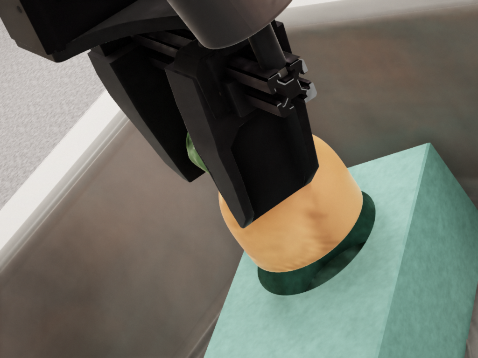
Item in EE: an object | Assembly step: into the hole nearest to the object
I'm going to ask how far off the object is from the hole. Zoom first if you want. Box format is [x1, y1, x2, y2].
[190, 138, 410, 358]
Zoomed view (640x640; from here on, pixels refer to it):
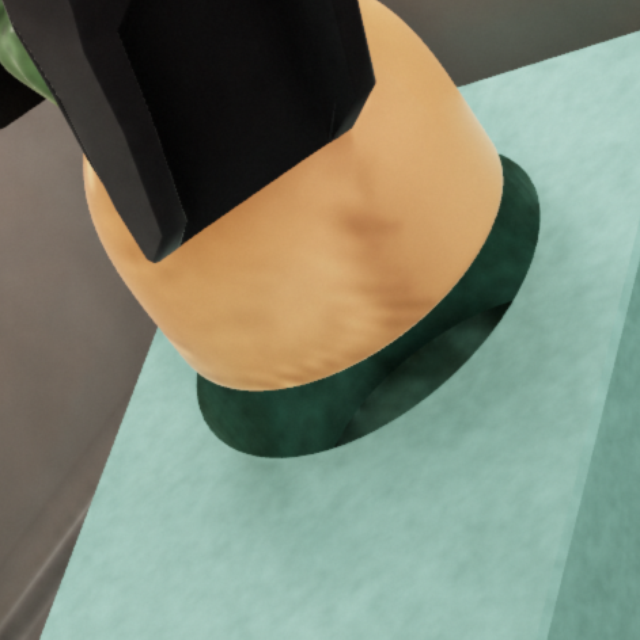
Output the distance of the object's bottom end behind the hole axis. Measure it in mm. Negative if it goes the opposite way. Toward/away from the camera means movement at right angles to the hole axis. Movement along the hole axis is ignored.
1.9
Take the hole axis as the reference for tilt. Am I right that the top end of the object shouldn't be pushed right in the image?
Yes
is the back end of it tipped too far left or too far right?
right
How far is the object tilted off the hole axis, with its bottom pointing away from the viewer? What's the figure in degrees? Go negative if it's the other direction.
1
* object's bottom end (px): (336, 254)
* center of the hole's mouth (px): (363, 298)
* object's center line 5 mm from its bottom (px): (312, 218)
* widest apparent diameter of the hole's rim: 406 px
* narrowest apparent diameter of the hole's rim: 219 px
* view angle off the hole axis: 58°
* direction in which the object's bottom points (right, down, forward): [0.51, 0.71, 0.48]
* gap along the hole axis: 4.8 mm
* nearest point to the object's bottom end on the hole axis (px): (337, 266)
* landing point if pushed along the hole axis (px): (363, 286)
